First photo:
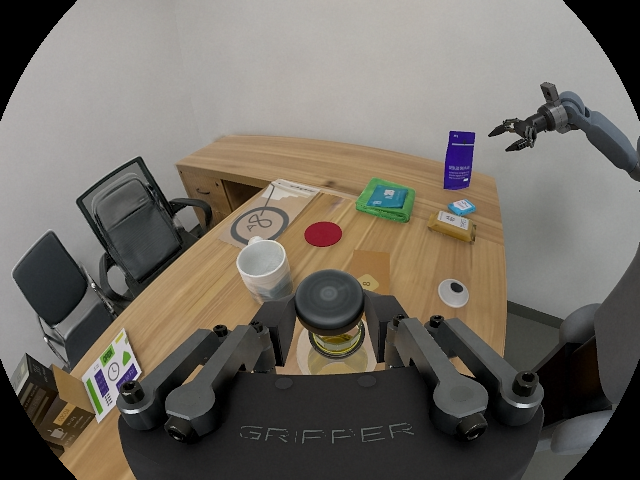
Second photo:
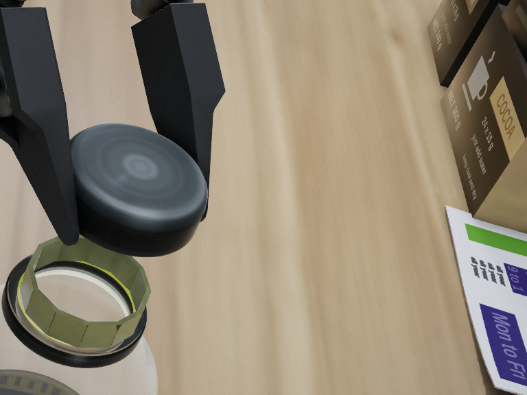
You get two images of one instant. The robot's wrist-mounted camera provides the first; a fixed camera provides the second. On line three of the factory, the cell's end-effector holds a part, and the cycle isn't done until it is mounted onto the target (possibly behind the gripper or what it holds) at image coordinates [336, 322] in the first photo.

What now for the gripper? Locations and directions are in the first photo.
Shift the part 3.9 mm right and 2.4 mm away from the camera. Then guide it straight on.
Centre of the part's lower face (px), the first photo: (329, 306)
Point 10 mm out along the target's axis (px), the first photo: (336, 315)
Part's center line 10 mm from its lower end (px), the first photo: (329, 296)
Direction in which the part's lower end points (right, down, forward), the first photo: [0.08, 0.74, 0.67]
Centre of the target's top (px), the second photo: (90, 278)
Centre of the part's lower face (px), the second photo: (124, 203)
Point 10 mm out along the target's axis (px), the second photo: (100, 253)
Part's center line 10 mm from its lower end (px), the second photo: (136, 176)
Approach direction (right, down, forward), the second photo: [-0.36, 0.72, 0.59]
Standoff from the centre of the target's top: 26.3 mm
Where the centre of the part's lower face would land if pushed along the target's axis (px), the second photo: (97, 269)
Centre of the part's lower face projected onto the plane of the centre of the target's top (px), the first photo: (331, 325)
